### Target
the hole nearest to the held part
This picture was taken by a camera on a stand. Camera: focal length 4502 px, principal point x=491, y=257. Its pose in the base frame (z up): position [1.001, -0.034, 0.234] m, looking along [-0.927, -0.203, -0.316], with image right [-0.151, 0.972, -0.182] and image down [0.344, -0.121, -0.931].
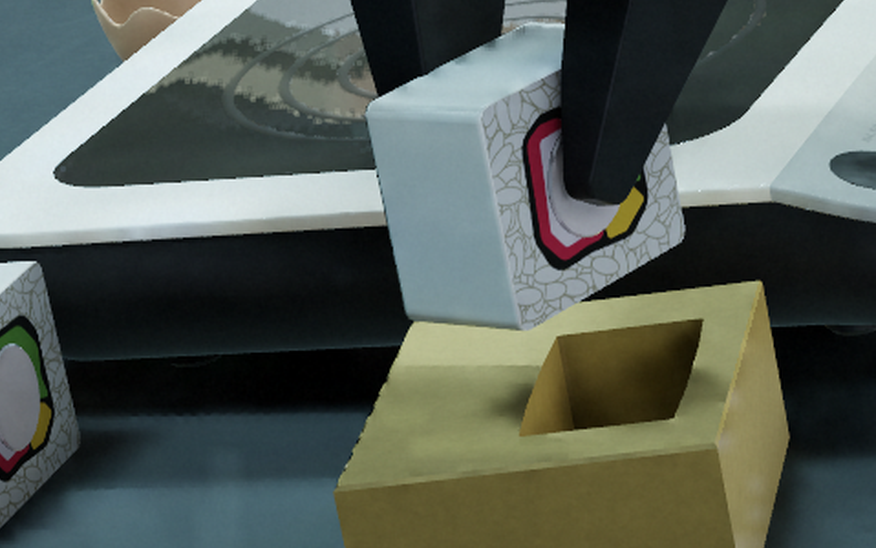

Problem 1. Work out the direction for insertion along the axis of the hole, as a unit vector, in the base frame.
[0.00, 0.00, -1.00]
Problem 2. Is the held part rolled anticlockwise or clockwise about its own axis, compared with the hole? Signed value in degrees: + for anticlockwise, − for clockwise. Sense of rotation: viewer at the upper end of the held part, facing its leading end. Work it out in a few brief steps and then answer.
Across its leading end, its midline runs from x=491, y=277 to x=607, y=286
Matched to the hole, that would run from x=475, y=291 to x=622, y=272
So it's rolled about 30° clockwise
Answer: -30
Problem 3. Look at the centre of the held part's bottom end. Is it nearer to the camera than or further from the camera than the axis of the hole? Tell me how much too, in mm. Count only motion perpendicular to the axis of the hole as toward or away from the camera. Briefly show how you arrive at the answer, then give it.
Leading end at x=548, y=282, hole at x=613, y=376
Gap along the axis ≈ 14.7 mm
Pushed straight in, it lands at x=568, y=383
Its miss has a component of 1.0 px further from the camera
Scale that way ≈ 2.56 px/mm
Offset = 1.0 / 2.56 = 0.4 mm
Answer: further, 0.4 mm
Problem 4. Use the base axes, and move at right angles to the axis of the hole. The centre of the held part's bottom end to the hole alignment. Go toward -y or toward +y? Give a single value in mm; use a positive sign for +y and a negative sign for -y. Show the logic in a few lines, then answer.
Move to the right ≈ 6.2 mm, along [-0.20, 0.98, 0.00]
Move further from the camera ≈ -0.4 mm, along [-0.98, -0.20, 0.00]
y: 6.2 × 0.98 + -0.4 × -0.2 = 6.2 mm
Answer: 6.2
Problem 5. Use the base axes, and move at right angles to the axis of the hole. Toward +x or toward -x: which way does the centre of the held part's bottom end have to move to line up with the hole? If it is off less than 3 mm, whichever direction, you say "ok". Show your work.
Move to the right ≈ 6.2 mm, along [-0.20, 0.98, 0.00]
Move further from the camera ≈ -0.4 mm, along [-0.98, -0.20, 0.00]
x: 6.2 × -0.2 + -0.4 × -0.98 = -0.8 mm
Answer: ok
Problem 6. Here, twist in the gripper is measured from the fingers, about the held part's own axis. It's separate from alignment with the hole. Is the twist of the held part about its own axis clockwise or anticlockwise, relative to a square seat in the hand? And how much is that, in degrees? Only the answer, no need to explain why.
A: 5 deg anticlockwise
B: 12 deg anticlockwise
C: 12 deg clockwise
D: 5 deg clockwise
C
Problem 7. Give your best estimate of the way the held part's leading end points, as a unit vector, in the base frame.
[0.02, 0.01, -1.00]
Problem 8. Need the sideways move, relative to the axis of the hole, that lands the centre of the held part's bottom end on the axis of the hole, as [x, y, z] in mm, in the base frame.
[-0.8, 6.1, 0.0]
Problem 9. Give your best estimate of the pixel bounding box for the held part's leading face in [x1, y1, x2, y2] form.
[406, 231, 687, 335]
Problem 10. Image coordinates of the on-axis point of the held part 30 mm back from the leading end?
x=507, y=69
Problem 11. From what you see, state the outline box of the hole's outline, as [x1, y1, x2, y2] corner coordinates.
[514, 317, 707, 437]
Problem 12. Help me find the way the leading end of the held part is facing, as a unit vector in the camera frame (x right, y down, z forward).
[0.18, 0.94, 0.30]
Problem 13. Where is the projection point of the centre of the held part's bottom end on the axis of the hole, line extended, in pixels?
x=594, y=274
